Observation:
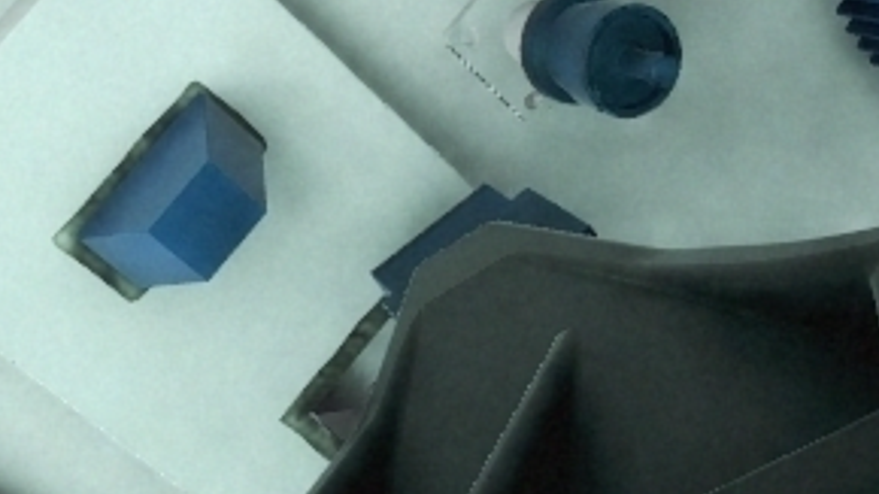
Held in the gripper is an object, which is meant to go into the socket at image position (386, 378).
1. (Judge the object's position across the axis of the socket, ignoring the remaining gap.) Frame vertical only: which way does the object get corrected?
Toward the bottom
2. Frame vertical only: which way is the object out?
Toward the top
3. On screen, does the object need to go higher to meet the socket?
No
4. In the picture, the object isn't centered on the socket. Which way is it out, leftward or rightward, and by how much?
Rightward, 6.6 mm
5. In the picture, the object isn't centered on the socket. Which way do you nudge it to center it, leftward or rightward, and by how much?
Leftward, 6.6 mm
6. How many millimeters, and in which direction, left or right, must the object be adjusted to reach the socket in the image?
6.6 mm, left
